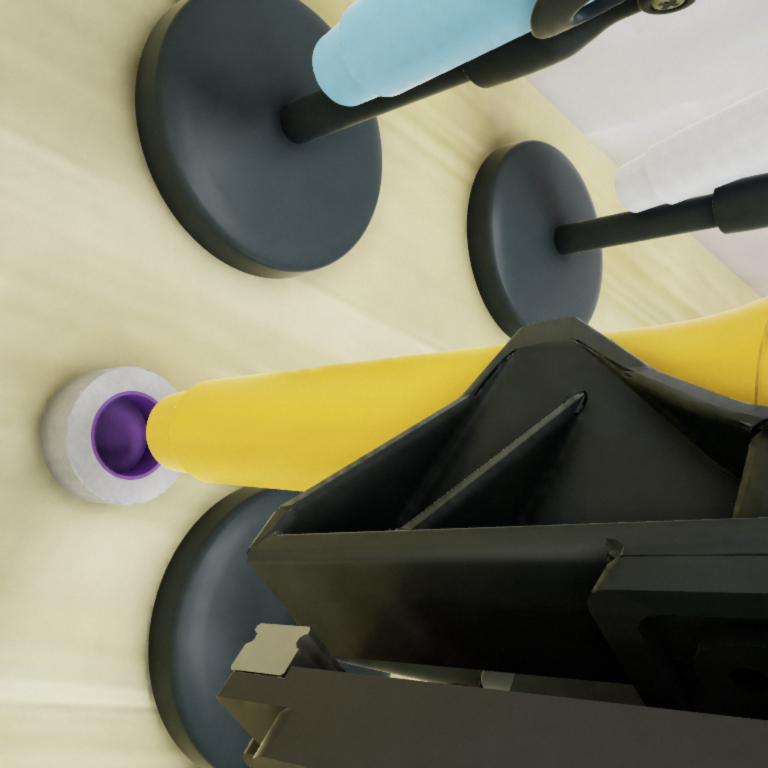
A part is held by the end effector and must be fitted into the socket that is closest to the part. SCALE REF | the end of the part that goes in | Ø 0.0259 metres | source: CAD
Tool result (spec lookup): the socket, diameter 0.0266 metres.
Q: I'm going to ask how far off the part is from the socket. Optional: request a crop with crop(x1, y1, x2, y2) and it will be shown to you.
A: crop(40, 250, 430, 640)
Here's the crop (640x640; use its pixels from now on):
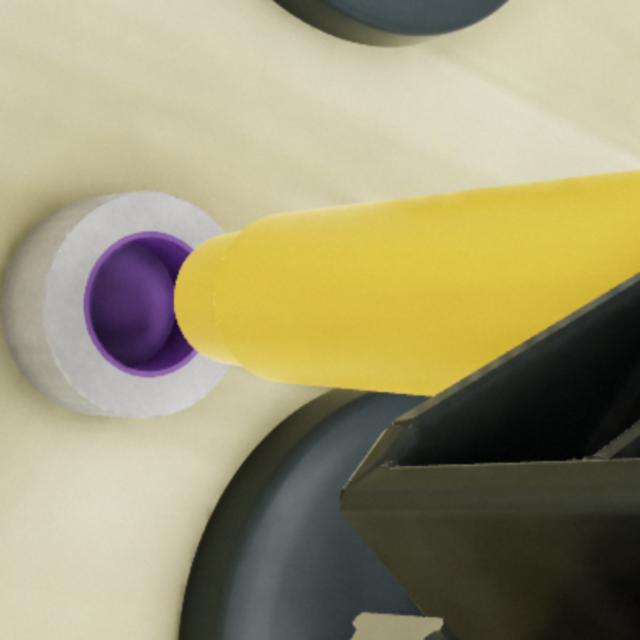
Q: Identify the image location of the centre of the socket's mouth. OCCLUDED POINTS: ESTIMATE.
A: (151, 304)
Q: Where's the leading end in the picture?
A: (230, 298)
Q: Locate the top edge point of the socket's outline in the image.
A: (150, 236)
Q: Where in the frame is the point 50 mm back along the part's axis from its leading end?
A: (397, 295)
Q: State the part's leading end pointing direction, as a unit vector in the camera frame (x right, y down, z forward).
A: [-0.71, 0.05, 0.70]
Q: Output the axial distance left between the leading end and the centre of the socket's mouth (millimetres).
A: 23.6 mm
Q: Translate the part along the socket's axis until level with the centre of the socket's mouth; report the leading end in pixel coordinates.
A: (164, 300)
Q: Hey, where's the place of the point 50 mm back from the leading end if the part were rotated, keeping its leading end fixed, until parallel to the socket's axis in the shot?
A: (401, 293)
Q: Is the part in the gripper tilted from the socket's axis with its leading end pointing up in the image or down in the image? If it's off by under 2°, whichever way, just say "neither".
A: neither
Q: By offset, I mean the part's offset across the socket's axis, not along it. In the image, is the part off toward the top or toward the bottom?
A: Top
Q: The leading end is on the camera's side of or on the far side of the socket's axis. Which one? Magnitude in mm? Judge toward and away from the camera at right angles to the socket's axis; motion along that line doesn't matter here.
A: far side, 2.7 mm
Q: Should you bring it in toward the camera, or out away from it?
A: In toward the camera
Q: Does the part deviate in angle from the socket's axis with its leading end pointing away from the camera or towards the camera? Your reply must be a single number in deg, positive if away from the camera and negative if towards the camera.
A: 1
